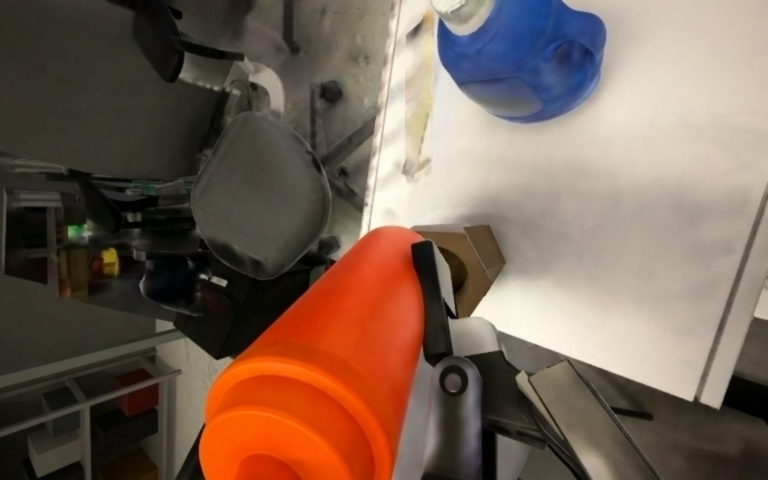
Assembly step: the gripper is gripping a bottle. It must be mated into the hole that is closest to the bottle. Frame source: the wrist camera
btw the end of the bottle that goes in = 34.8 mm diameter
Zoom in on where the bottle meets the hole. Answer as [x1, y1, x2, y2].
[130, 10, 600, 480]
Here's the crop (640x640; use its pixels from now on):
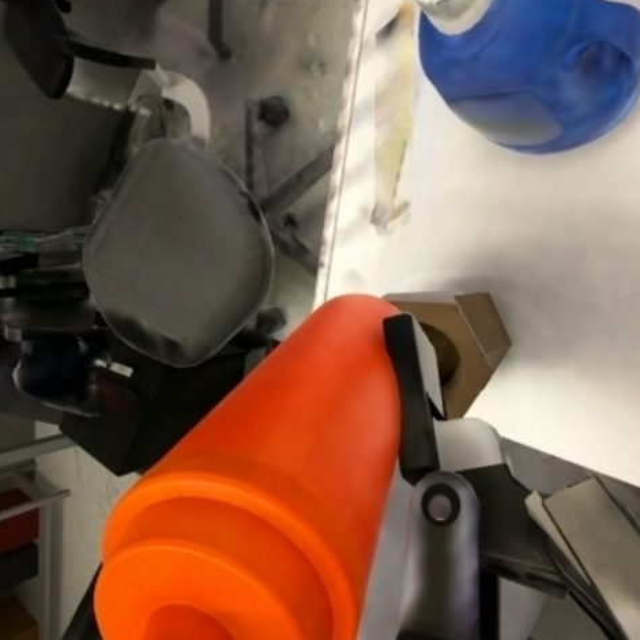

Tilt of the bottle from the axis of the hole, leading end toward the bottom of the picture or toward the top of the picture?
up

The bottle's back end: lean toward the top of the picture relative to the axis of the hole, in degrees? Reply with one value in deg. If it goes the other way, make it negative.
-10

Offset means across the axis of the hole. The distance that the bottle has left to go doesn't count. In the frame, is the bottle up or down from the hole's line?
It's up from the line in the frame.

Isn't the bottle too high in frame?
Yes

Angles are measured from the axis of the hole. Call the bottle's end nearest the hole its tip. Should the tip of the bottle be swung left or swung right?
It should be swung left.

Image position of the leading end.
[360, 349]

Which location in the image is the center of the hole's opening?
[412, 369]

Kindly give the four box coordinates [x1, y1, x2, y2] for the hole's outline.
[365, 321, 461, 415]

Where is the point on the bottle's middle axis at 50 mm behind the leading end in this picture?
[309, 440]

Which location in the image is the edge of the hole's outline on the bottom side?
[411, 415]

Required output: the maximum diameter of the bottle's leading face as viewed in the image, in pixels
119 px

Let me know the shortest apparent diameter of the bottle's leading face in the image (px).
108 px

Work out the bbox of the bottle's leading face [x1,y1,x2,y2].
[303, 292, 419, 403]

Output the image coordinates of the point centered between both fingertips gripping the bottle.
[341, 349]

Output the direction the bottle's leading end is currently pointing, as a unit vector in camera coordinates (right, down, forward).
[0.23, -0.28, 0.93]

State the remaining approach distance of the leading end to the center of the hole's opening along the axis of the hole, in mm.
Hard to tell when looking along the axis: probably 43 to 63 mm. A look from the side would settle it.

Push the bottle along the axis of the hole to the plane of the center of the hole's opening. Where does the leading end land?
[381, 326]
